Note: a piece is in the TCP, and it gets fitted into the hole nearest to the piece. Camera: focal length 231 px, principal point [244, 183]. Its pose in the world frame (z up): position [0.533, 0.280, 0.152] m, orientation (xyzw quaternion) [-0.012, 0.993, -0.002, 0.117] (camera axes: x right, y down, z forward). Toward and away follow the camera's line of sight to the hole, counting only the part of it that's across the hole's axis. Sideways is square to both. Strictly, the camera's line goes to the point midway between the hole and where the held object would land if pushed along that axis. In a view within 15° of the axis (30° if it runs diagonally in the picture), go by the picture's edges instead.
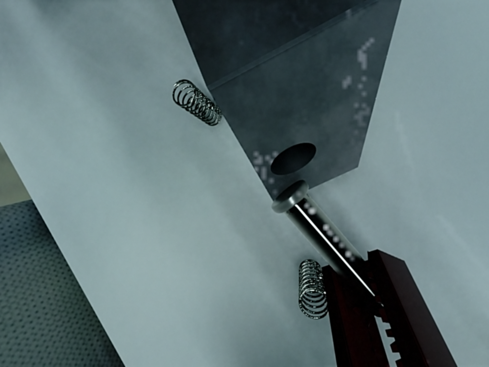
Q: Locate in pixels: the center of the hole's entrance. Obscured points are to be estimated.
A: [293, 160]
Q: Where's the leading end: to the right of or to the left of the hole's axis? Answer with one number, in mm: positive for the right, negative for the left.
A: -7.9
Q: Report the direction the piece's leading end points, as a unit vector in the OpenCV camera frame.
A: [-0.66, -0.75, -0.05]
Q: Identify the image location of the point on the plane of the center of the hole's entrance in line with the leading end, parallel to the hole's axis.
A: [278, 177]
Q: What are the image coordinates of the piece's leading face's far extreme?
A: [282, 190]
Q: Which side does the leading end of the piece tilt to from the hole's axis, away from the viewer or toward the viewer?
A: Toward
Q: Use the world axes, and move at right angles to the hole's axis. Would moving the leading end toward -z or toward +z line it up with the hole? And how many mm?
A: +z, 6.5 mm
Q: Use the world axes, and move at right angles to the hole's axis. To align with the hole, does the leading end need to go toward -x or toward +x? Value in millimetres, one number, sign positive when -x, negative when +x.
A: 5.7
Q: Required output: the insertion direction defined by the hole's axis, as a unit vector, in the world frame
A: [0.45, -0.80, -0.40]
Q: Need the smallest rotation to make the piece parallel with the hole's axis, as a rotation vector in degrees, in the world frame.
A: [28, 22, -12]
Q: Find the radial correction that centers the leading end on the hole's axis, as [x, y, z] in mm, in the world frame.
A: [-5.7, -6.4, 6.5]
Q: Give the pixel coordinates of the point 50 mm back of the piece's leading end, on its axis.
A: [368, 287]
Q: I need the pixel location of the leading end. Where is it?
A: [286, 193]
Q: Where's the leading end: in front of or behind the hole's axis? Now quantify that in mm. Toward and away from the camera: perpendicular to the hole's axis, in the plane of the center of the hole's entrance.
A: Behind, 7.3 mm
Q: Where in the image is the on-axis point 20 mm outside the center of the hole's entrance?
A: [319, 206]
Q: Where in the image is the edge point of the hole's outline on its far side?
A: [297, 170]
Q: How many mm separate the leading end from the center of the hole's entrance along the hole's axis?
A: 7.4 mm
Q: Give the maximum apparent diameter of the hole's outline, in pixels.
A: 50 px
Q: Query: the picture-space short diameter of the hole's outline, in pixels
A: 24 px
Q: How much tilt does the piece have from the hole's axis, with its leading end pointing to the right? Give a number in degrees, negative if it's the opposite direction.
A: -13.0
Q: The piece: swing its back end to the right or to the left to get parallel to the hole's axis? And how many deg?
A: Left, 13.0°
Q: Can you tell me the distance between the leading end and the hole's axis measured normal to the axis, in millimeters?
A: 10.8 mm
